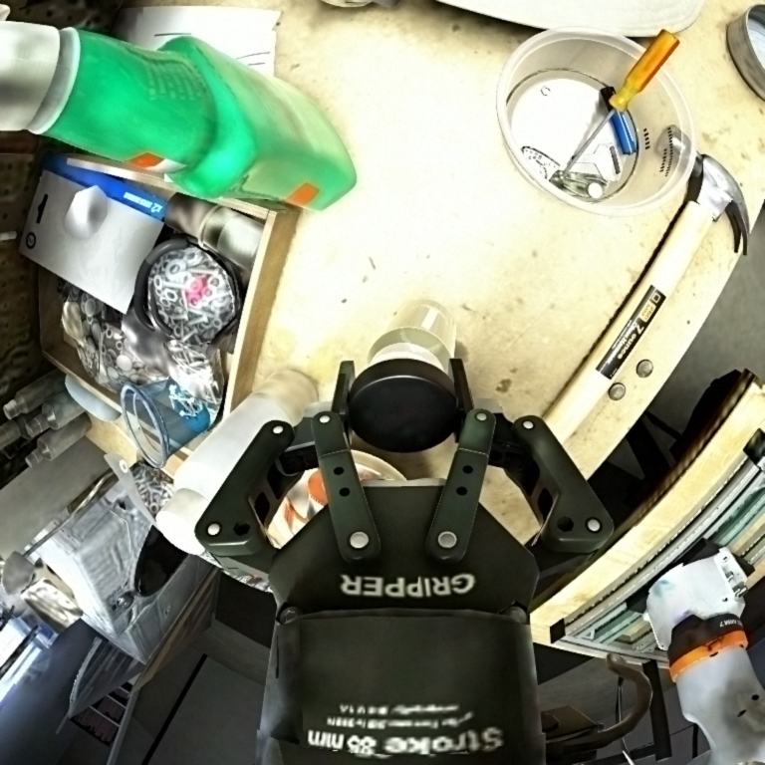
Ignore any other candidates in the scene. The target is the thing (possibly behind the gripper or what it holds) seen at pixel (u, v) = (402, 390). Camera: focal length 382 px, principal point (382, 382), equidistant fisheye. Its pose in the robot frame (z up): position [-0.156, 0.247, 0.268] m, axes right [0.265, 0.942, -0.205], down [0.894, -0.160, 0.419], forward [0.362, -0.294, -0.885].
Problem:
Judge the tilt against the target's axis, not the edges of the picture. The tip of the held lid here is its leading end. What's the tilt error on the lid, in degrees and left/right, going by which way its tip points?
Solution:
12° left

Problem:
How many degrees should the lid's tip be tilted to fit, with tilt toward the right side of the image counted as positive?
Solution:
12°

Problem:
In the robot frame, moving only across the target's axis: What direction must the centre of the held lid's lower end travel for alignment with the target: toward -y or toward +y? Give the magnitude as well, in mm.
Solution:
2.0 mm -y

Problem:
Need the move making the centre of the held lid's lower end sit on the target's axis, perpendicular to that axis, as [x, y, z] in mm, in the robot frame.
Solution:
[-1.1, -2.0, 0.0]

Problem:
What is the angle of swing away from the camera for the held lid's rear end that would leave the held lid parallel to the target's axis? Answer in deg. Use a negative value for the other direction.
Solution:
-13

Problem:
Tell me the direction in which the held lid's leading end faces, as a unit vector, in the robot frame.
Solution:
[-0.30, -0.06, -0.95]

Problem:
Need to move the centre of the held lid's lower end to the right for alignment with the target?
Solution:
no

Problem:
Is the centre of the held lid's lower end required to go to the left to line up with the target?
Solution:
yes

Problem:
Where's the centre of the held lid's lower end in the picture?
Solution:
(403, 400)

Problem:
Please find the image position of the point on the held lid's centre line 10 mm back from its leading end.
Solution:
(403, 416)

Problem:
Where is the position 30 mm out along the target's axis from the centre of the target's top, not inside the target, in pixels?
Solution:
(390, 422)

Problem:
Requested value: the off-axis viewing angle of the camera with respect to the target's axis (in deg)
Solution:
28

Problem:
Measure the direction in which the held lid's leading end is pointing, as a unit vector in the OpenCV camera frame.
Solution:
[0.06, -0.66, 0.75]

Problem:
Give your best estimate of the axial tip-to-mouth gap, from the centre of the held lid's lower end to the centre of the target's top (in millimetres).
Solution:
9.5

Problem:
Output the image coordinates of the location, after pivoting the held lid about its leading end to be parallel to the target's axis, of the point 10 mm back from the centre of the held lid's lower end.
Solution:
(399, 411)

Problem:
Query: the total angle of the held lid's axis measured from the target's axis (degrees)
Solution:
18
